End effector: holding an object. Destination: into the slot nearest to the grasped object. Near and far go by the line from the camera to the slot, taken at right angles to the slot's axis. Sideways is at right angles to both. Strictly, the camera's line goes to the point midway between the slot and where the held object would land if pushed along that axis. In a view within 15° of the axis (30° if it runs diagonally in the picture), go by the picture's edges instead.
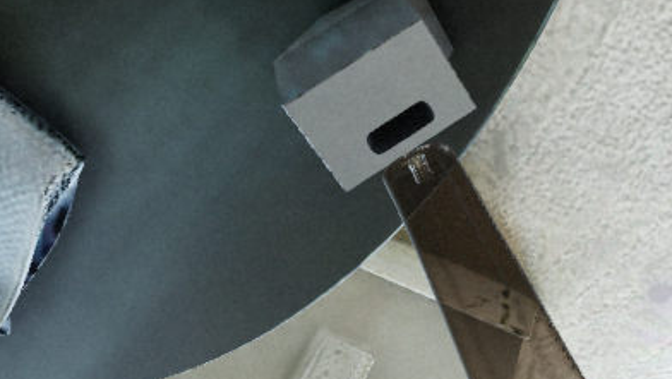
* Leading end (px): [413, 158]
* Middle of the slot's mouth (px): [400, 127]
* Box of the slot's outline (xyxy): [362, 97, 438, 157]
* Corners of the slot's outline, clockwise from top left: [362, 137], [424, 97], [438, 118], [376, 157]
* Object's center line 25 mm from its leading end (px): [428, 185]
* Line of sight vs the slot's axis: 23°
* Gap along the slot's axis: 31.8 mm
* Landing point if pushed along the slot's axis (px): [395, 123]

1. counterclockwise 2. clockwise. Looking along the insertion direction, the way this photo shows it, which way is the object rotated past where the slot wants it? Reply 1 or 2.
2

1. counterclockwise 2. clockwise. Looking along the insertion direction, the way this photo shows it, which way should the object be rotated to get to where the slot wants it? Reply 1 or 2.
1

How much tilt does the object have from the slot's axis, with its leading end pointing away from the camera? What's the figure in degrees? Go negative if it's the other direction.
+5

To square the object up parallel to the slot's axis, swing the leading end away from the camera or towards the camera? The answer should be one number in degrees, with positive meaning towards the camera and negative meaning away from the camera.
+5

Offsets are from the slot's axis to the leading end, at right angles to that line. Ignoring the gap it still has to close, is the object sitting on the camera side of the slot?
Yes
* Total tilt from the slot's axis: 5°
